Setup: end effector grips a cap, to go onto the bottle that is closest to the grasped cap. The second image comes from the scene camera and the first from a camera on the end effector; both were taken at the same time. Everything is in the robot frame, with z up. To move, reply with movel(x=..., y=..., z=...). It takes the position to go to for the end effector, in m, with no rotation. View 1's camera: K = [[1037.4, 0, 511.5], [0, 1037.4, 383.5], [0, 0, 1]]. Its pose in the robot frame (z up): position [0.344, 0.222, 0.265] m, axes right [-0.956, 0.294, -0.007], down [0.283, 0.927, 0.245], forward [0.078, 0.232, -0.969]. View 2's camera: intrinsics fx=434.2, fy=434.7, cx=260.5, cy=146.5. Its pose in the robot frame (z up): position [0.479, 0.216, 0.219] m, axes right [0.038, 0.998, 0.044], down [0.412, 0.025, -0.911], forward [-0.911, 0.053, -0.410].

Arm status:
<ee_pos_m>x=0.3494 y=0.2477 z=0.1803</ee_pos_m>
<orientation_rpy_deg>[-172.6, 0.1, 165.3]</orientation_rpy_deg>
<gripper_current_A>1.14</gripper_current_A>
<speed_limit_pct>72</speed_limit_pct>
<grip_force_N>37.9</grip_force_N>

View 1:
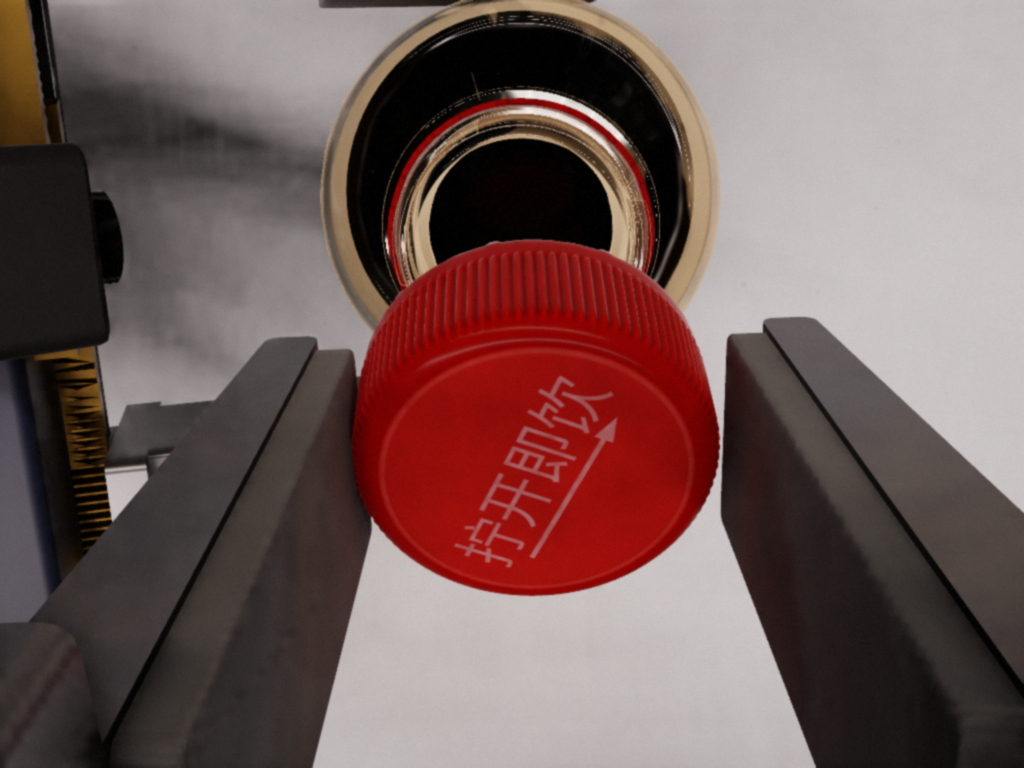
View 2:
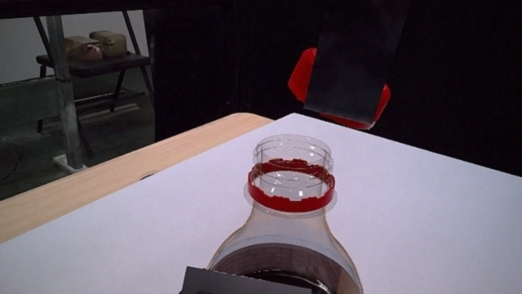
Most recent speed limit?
72%

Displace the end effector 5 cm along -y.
movel(x=0.3494, y=0.1977, z=0.1803)
